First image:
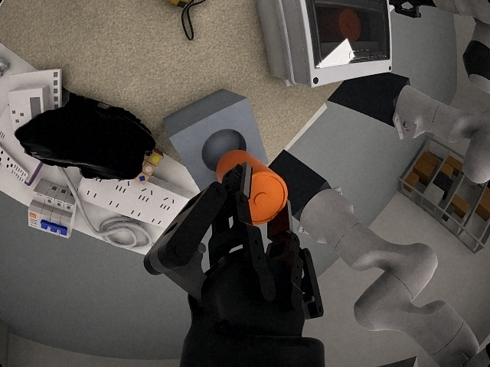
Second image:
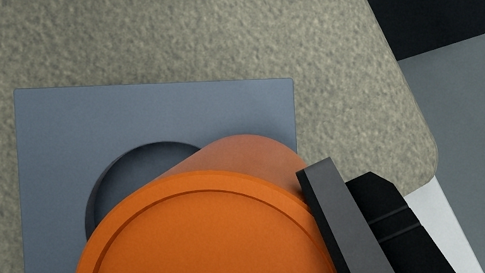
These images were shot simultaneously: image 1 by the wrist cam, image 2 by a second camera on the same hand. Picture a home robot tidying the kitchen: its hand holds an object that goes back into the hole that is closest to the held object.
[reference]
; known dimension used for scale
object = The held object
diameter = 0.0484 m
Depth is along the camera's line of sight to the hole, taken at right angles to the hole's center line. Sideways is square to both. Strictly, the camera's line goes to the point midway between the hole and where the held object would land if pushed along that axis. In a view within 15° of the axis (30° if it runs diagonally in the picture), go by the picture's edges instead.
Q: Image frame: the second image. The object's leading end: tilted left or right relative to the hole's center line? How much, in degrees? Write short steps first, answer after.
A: Leading end at (246, 207)
50 mm back along its center line: (231, 256)
If it were straight, that would be at (283, 240)
The difference has a component of 50.8 px left
At about 4.33 px/mm, that's 50.8 / 4.33 = 11.7 mm
Its back end leans asin(11.7 / 50) = 14° that way, so its leading end points right
Answer: Right, 14°

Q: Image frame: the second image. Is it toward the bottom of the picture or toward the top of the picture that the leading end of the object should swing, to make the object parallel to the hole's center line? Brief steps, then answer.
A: Leading end at (246, 207)
50 mm back along its center line: (231, 256)
If it were straight, that would be at (283, 240)
The difference has a component of 16.3 px toward the bottom of the picture
At about 4.41 px/mm, that's 16.3 / 4.41 = 3.7 mm
Its back end leans asin(3.7 / 50) = 4° that way, so its leading end points toward the top of the picture
Answer: Down

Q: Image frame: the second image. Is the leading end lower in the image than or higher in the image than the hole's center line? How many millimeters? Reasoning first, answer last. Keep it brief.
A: Leading end at (246, 207), hole at (167, 220)
Gap along the axis ≈ 6.1 mm
Pushed straight in, it lands at (243, 205)
Its miss has a component of 13.6 px toward the top of the picture
Scale that way ≈ 2.98 px/mm
Offset = 13.6 / 2.98 = 4.6 mm
Answer: Higher, 4.6 mm
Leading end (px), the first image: (236, 170)
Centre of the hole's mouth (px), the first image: (224, 151)
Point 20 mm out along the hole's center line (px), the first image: (231, 159)
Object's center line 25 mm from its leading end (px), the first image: (242, 177)
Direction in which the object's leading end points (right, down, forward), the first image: [-0.28, -0.36, 0.89]
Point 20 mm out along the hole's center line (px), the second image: (167, 232)
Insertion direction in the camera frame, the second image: [-0.16, 0.00, 0.99]
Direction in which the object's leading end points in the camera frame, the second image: [0.08, -0.08, 0.99]
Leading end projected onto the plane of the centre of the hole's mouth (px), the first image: (234, 167)
